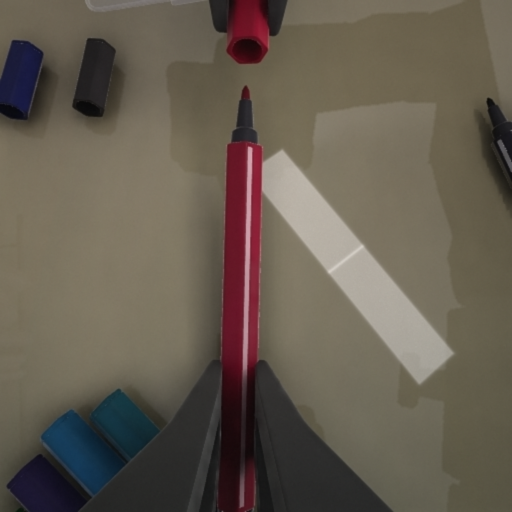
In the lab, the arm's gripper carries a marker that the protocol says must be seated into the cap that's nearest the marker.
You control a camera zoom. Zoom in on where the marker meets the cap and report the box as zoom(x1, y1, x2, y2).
zoom(140, 10, 360, 230)
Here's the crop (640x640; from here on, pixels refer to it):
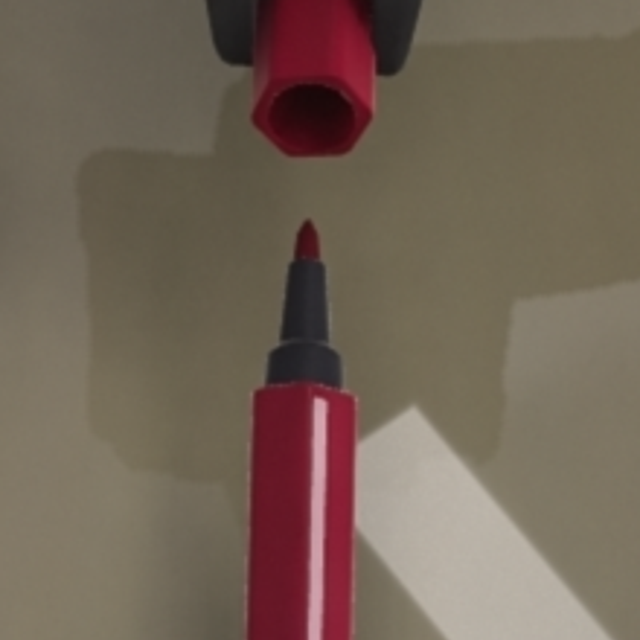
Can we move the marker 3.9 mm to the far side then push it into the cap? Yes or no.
No. That move goes the wrong way. Tilt the marker's back end 11 deg to the near side, pivoting on its leading end. Shift the marker 3.9 mm to the near side. Then slide it straight in.
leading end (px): (308, 219)
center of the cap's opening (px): (311, 119)
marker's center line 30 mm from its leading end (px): (300, 530)
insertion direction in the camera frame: [0.03, -0.97, 0.22]
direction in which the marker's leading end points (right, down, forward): [0.02, -1.00, 0.03]
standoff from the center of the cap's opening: 7.7 mm
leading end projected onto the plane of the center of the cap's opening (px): (311, 149)
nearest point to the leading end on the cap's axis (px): (308, 190)
